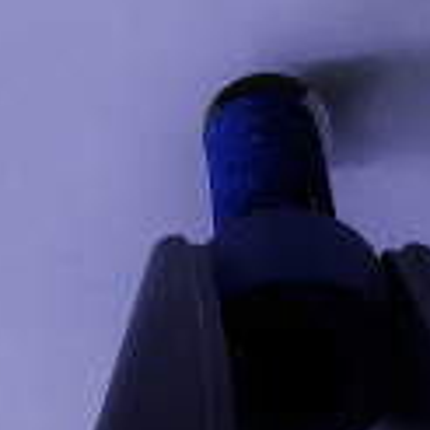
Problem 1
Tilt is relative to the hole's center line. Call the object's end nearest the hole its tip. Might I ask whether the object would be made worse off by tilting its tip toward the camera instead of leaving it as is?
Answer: Yes

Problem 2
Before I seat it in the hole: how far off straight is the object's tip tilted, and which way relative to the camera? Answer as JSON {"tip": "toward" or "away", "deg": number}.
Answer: {"tip": "toward", "deg": 7}
